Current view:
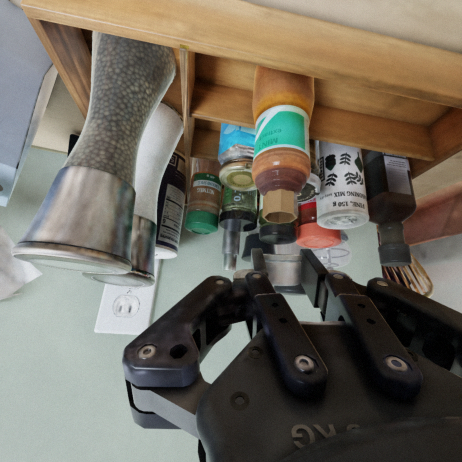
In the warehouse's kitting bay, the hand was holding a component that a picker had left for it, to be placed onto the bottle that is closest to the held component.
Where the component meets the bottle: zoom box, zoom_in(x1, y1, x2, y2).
zoom_in(200, 180, 320, 300)
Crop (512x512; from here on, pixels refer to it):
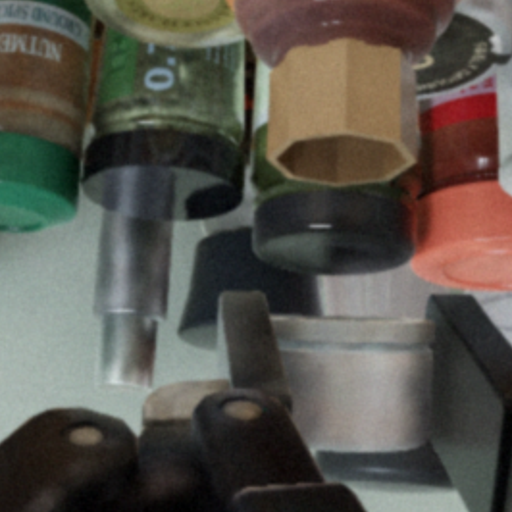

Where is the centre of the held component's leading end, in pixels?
(339, 318)

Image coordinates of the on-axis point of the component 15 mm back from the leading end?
(339, 412)

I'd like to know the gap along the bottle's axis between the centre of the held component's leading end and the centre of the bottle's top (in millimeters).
26.6 mm

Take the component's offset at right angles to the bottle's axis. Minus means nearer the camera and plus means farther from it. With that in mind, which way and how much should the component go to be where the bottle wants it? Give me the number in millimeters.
-1.8 mm

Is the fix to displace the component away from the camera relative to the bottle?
No

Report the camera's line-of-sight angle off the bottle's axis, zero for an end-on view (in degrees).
68°

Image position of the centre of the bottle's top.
(340, 160)

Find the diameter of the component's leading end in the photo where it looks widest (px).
191 px

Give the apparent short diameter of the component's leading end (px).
5 px

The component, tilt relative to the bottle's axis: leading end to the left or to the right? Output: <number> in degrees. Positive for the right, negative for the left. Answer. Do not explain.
0

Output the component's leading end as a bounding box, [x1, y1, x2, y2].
[246, 315, 437, 321]

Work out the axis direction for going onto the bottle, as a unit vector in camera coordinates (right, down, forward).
[0.08, -0.94, 0.32]

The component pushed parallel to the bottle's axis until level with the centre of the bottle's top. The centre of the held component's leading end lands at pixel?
(341, 164)

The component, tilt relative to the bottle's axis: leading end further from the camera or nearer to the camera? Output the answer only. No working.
nearer

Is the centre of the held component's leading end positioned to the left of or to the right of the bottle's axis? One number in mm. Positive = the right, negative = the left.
0.1

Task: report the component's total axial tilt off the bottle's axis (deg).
15°
